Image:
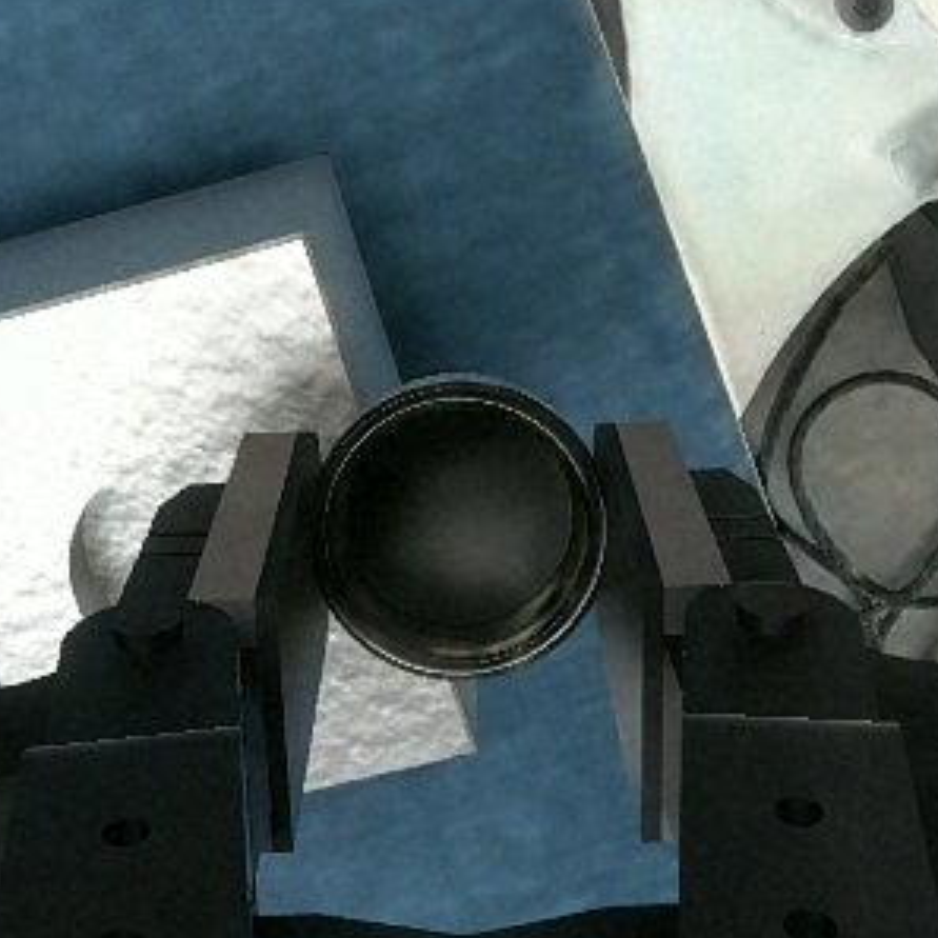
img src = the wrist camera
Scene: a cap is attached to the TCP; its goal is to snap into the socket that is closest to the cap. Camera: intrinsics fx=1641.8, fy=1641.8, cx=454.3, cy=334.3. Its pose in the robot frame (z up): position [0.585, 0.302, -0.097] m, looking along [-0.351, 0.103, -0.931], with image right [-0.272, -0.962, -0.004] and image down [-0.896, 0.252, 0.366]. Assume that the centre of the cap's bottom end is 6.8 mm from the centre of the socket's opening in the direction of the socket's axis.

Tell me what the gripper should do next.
Tilt the cap's back end 3° to the right and 16° away from the viewer, pivoting on its leading end. Shift the cap 24 mm to the left and 15 mm away from the viewer. Then guide it straight in.

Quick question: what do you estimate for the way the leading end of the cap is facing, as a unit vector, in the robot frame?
[-0.27, 0.08, -0.96]

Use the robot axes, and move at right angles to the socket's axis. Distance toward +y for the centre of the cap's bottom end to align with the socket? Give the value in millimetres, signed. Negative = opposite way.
28

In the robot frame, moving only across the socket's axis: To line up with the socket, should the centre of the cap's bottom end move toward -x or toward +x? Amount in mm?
-x, 4 mm
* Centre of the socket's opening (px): (205, 573)
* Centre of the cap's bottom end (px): (459, 507)
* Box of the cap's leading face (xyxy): [321, 370, 597, 642]
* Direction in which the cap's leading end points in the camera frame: [0.00, -0.09, 1.00]
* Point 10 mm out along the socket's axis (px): (190, 624)
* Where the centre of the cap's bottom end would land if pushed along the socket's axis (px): (459, 476)
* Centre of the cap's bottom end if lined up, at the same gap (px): (195, 607)
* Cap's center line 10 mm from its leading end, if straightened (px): (459, 558)
